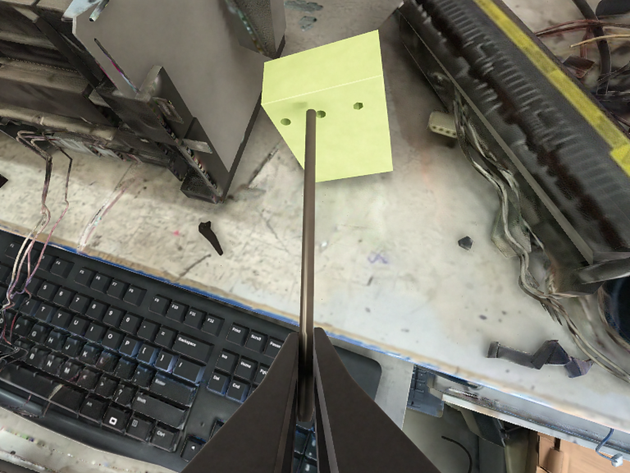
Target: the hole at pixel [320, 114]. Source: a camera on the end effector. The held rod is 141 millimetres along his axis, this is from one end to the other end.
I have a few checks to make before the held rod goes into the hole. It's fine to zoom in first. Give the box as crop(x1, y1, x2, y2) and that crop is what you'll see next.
crop(260, 70, 360, 170)
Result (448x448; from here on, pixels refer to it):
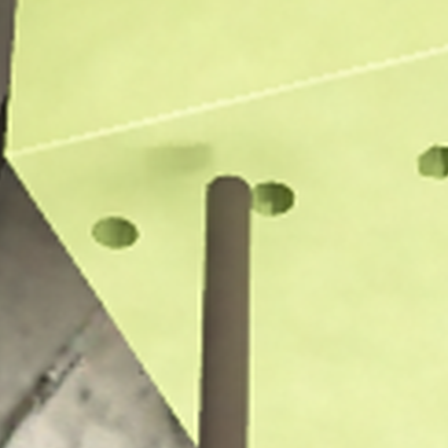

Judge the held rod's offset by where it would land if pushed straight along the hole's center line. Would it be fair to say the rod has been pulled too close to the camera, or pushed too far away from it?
pulled

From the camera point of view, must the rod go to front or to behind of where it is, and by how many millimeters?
To behind, 10 mm

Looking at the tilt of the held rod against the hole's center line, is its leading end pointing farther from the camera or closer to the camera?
farther

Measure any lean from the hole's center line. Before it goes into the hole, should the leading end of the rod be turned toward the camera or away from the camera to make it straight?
toward

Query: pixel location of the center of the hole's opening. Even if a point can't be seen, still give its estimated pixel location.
(271, 199)

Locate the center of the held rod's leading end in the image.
(228, 192)

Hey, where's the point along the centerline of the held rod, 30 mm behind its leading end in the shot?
(224, 399)

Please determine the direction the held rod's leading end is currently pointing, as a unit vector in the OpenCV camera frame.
[0.01, -0.92, 0.38]

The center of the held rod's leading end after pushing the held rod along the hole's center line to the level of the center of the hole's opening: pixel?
(229, 140)
